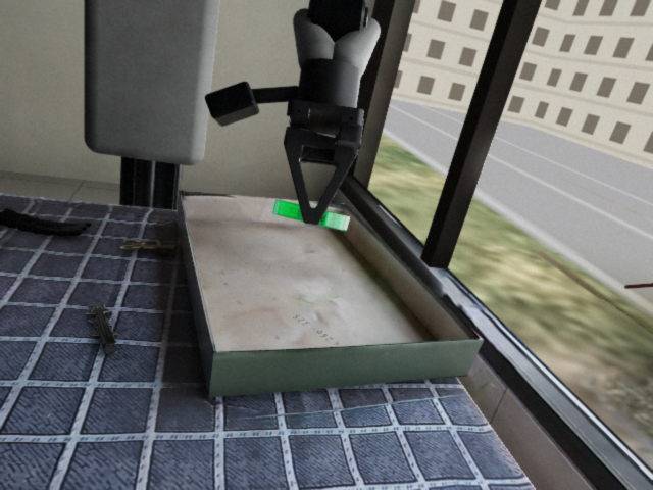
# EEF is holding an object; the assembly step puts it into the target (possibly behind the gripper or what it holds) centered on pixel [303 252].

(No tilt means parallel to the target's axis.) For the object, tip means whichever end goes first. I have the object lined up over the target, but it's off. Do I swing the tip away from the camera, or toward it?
Away from the camera.
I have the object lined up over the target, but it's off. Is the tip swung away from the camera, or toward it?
Toward the camera.
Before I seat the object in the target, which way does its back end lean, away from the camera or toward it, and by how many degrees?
Away from the camera, by 20 degrees.
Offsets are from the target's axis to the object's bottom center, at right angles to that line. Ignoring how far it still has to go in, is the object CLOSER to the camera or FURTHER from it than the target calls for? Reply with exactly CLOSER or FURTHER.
FURTHER
